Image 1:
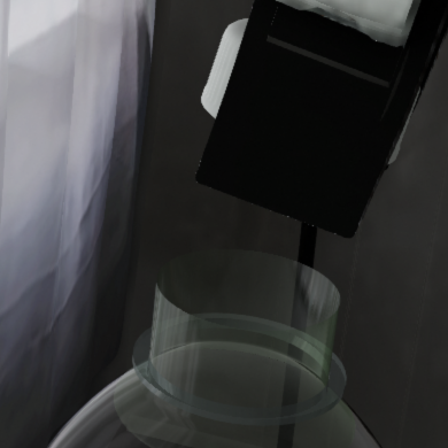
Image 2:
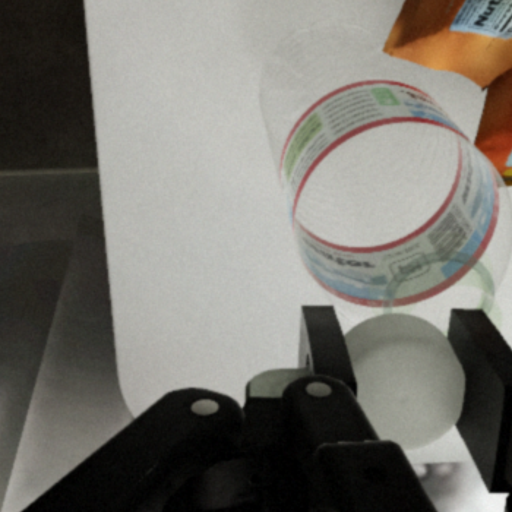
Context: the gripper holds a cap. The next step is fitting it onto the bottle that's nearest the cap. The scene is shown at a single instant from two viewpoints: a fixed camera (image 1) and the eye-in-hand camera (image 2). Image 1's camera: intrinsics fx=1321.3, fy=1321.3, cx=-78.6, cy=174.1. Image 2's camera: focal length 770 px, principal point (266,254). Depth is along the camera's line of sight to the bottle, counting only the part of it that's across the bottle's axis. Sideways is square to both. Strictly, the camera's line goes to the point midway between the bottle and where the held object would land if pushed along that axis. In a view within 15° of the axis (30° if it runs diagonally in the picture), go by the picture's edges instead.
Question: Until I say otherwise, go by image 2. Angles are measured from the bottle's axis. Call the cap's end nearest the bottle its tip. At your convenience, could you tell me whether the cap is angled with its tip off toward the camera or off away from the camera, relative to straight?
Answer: Away
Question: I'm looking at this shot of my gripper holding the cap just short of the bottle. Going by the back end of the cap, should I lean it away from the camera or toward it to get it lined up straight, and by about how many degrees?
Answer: Away from the camera, 11.3°
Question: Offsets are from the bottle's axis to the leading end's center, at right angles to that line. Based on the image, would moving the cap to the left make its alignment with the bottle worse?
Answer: Yes
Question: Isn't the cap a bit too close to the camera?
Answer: Yes
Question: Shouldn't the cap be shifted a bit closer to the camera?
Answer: No
